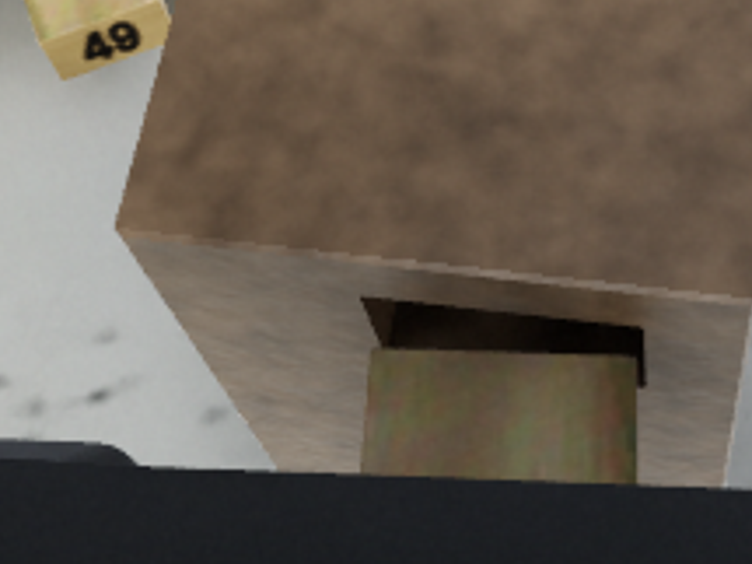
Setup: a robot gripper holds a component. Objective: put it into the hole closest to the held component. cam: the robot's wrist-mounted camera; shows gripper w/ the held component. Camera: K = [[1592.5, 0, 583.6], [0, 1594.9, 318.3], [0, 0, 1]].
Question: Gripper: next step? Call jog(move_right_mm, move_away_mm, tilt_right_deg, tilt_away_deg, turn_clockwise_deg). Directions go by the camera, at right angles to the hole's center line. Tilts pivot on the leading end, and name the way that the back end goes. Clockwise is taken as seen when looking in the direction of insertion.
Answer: jog(-0.2, 0.1, -7, 5, -4)
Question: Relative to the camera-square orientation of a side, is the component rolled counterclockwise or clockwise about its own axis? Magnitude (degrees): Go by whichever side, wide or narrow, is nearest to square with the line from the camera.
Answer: counterclockwise, 1°
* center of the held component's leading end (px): (504, 381)
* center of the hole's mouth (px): (508, 344)
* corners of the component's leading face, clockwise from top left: (369, 345), (640, 354), (629, 413), (379, 406)
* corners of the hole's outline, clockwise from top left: (359, 295), (646, 327), (645, 388), (384, 358)
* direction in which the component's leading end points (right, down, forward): [0.01, -0.89, 0.45]
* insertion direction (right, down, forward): [0.13, -0.91, 0.39]
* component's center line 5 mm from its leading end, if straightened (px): (496, 435)
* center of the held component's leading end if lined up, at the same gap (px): (502, 381)
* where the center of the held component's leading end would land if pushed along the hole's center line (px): (511, 343)
